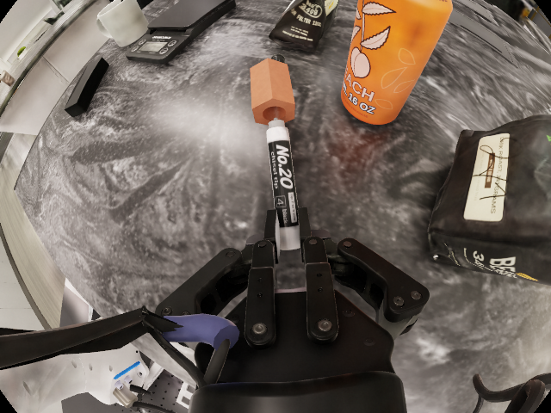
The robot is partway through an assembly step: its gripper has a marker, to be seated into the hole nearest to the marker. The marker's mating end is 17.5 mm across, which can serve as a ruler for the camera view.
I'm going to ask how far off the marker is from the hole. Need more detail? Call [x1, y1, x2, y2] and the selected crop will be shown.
[210, 90, 350, 230]
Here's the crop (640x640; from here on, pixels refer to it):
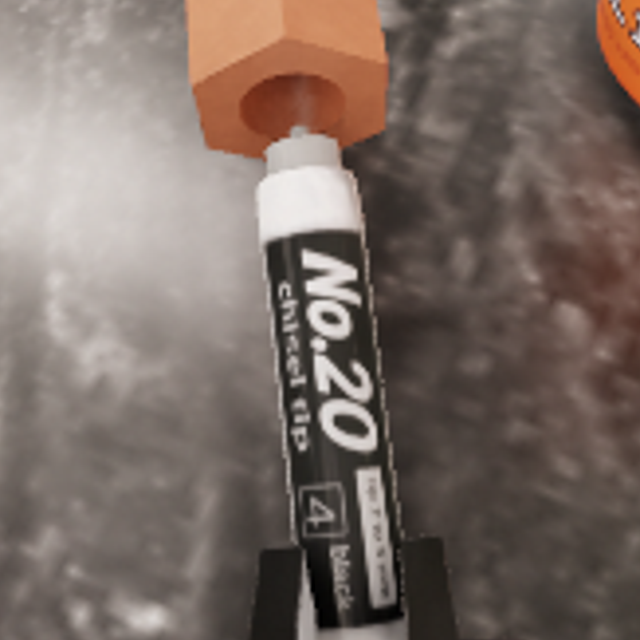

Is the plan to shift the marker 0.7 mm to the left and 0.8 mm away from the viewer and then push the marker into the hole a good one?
No. That move goes the wrong way. Tilt the marker's back end 18° toward the viewer, pivoting on its leading end. Shift the marker 0.7 mm to the left and 0.8 mm toward the viewer. Then push it straight in.
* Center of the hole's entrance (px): (292, 107)
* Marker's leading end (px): (298, 124)
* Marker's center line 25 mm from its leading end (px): (315, 263)
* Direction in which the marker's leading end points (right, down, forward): [-0.11, -0.99, -0.05]
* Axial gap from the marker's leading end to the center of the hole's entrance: 3.5 mm
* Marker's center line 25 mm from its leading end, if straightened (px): (312, 246)
